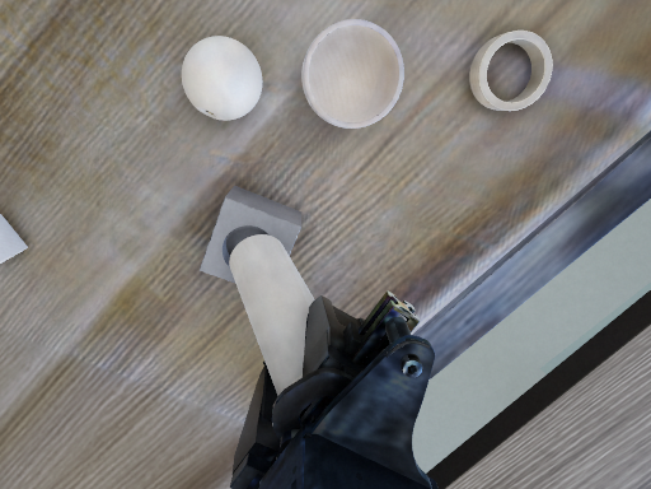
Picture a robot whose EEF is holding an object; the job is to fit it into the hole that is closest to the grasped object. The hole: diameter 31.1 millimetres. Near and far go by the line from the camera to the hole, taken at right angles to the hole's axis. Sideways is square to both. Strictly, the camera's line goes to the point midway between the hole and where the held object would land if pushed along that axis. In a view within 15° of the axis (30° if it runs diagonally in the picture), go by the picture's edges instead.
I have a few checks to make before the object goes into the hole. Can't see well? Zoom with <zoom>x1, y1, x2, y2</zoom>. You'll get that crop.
<zoom>140, 180, 330, 370</zoom>
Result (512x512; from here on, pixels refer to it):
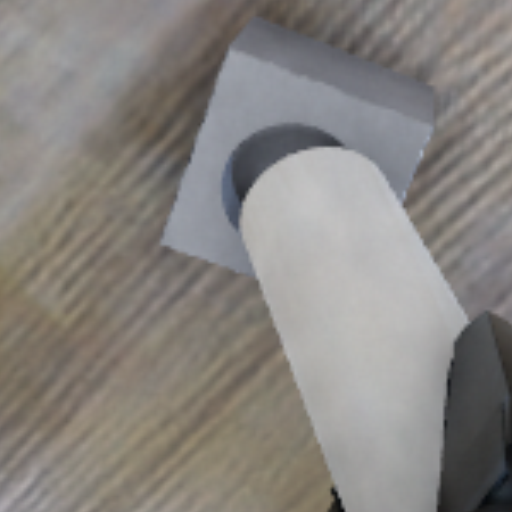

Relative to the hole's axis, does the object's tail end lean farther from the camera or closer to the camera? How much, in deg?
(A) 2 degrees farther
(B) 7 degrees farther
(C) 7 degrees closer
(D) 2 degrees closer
B

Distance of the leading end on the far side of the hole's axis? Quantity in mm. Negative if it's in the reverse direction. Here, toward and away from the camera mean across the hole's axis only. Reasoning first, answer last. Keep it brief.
Leading end at (316, 213), hole at (293, 192)
Gap along the axis ≈ 22.5 mm
Pushed straight in, it lands at (327, 176)
Its miss has a component of 26.1 px closer to the camera
Scale that way ≈ 4.35 px/mm
Offset = 26.1 / 4.35 = 6.0 mm
=> -6.0

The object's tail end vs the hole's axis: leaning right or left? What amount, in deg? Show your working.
Leading end at (316, 213)
50 mm back along its center line: (394, 377)
If it were straight, that would be at (283, 325)
The difference has a component of 124.3 px right
At about 6.26 px/mm, that's 124.3 / 6.26 = 19.9 mm
Its tail end leans asin(19.9 / 50) = 23° that way, so its leading end points left
=> Right, 23 degrees

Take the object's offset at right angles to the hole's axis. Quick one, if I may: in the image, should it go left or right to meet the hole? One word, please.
left

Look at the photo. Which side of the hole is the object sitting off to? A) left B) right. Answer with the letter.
B

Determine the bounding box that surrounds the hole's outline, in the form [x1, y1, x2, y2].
[221, 123, 365, 258]

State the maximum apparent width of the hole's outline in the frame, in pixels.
145 px

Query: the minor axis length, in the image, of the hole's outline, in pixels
134 px

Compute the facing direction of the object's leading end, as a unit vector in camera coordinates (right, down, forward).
[-0.38, -0.51, 0.77]

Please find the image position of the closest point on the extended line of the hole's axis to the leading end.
(279, 230)
